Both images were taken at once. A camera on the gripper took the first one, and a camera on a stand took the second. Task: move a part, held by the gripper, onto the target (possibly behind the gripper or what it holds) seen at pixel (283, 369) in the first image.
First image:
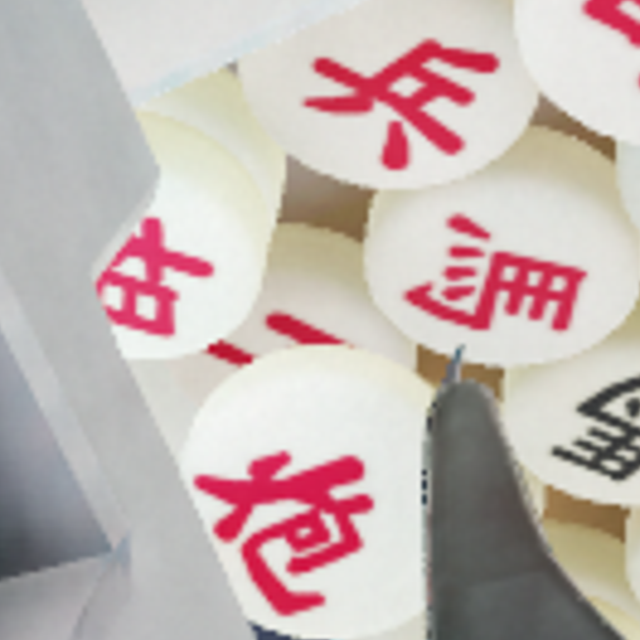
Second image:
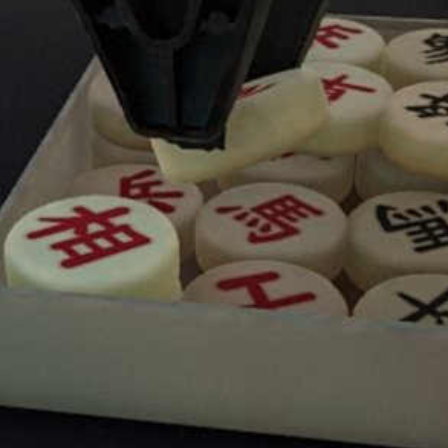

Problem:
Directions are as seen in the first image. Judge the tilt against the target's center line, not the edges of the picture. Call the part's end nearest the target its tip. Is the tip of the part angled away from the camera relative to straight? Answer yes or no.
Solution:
yes

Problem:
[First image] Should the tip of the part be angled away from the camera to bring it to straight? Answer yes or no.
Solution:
no

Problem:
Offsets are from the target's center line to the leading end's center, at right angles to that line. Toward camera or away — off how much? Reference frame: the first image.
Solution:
9.4 mm toward the camera.

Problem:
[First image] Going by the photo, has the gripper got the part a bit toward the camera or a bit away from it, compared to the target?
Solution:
A bit toward the camera, 9.4 mm.

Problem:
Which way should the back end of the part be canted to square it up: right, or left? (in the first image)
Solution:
It should be canted right.
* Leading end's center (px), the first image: [329, 472]
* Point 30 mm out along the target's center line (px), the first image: [242, 613]
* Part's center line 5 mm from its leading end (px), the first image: [323, 495]
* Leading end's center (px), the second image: [250, 154]
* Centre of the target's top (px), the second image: [262, 301]
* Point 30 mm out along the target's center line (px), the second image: [268, 121]
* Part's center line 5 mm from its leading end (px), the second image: [239, 122]
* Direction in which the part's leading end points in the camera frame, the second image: [0.35, 0.89, 0.30]
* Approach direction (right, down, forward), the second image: [0.01, 0.79, 0.61]
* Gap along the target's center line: 19.4 mm
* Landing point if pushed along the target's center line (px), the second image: [247, 262]
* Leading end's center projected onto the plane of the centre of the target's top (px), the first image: [351, 317]
